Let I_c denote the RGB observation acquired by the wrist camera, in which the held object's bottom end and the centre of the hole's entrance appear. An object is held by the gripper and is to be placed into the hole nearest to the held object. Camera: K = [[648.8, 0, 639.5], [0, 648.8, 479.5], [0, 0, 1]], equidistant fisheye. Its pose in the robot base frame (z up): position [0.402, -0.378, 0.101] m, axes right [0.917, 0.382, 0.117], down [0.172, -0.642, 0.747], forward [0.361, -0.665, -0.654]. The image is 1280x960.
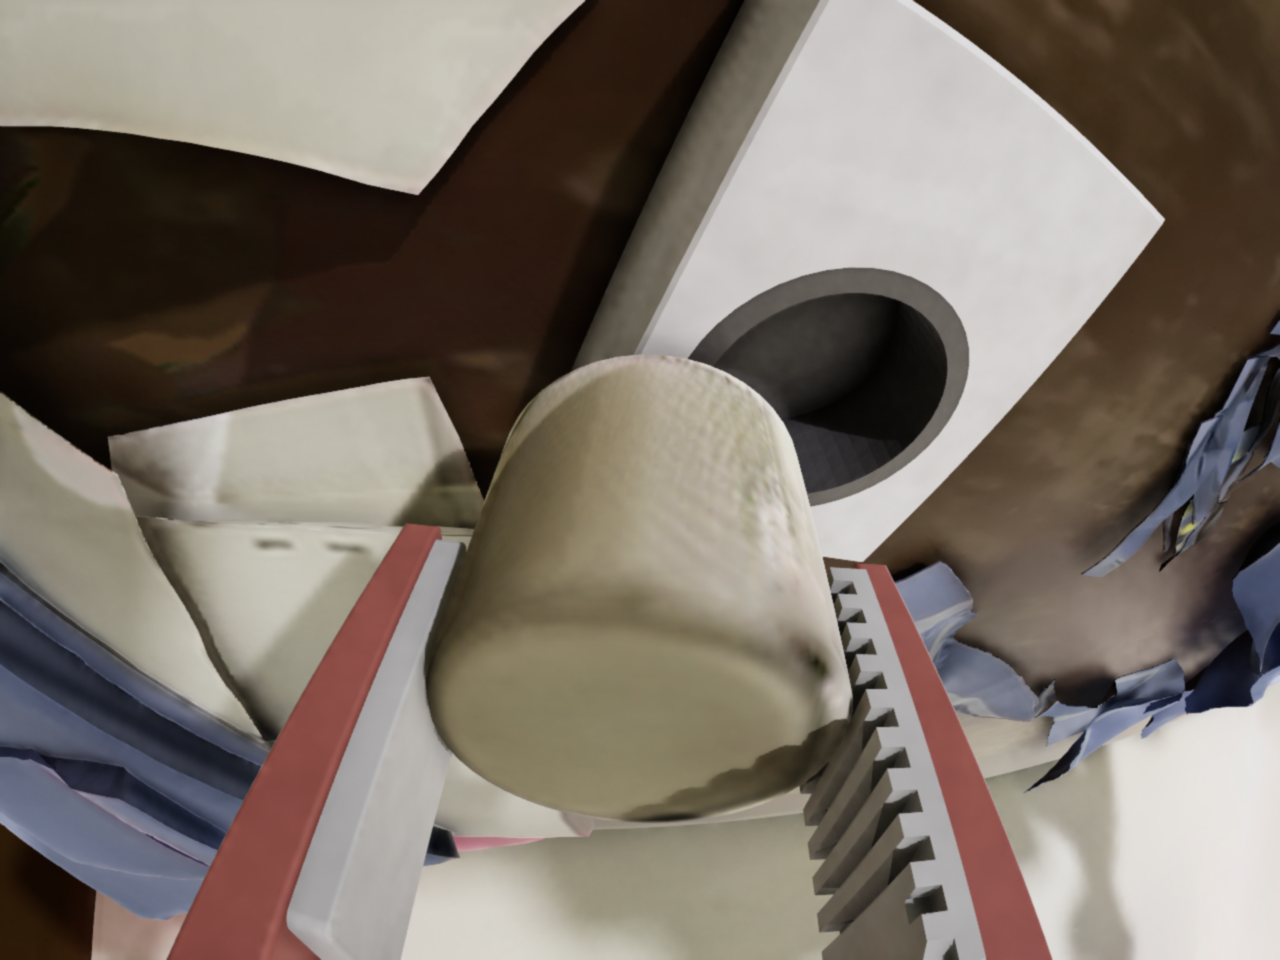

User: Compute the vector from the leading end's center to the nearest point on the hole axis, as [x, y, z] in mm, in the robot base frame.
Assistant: [23.7, 12.3, 0.0]
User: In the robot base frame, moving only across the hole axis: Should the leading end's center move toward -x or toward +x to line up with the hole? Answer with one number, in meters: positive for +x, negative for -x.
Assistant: 0.0237
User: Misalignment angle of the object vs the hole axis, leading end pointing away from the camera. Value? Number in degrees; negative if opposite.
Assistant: 14
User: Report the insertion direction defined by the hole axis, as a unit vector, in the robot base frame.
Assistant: [0.00, 0.00, -1.00]
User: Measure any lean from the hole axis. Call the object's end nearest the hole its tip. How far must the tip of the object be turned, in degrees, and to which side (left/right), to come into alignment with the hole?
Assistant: 5 degrees, left
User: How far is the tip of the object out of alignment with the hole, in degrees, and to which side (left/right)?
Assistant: 5 degrees, right
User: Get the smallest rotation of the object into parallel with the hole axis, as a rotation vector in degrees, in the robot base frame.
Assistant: [7, 13, 0]
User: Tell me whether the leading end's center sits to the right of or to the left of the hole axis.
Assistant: left
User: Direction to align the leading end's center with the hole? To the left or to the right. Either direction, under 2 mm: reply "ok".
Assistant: right
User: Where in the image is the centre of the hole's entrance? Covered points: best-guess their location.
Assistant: (826, 407)
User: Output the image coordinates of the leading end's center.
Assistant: (649, 483)
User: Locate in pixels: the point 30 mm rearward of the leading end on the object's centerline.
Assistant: (639, 676)
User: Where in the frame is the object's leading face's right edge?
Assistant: (794, 445)
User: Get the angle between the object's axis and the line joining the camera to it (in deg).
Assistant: 37 degrees
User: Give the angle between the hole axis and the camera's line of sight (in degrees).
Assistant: 48 degrees
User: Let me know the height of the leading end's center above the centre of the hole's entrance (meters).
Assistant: 0.0093 m
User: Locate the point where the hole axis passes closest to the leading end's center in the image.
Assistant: (847, 454)
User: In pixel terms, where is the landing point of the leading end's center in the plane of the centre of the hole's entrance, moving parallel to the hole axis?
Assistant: (641, 432)
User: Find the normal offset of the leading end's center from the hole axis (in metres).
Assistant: 0.0267 m
